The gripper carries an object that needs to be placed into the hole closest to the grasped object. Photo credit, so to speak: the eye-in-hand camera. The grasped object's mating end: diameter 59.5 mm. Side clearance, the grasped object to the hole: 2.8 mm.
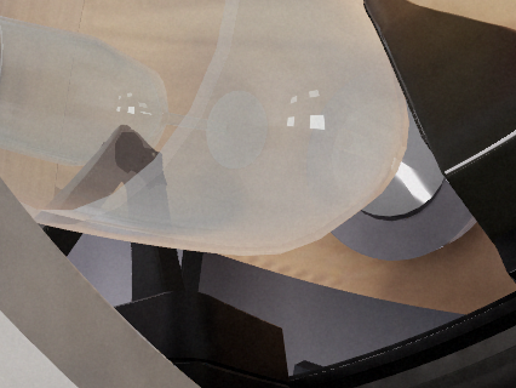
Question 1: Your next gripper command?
Tilt the object's rear end 4.3 degrees down in the image and 9.4 degrees away from the camera, pivoting on its leading end. Move the object 3 mm down in the image and 11 mm away from the camera. Then slide it straight in.

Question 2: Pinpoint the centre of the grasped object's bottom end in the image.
(388, 156)

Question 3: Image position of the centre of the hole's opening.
(390, 162)

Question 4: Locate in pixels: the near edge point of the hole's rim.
(447, 163)

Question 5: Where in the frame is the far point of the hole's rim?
(338, 159)

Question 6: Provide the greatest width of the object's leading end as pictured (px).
121 px

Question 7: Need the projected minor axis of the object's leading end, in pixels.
114 px

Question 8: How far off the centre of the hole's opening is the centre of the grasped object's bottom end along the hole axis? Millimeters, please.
28 mm

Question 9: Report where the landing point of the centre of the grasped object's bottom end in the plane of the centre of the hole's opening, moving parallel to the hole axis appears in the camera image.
(409, 157)

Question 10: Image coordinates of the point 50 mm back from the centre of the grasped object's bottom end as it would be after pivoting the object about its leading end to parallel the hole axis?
(339, 153)
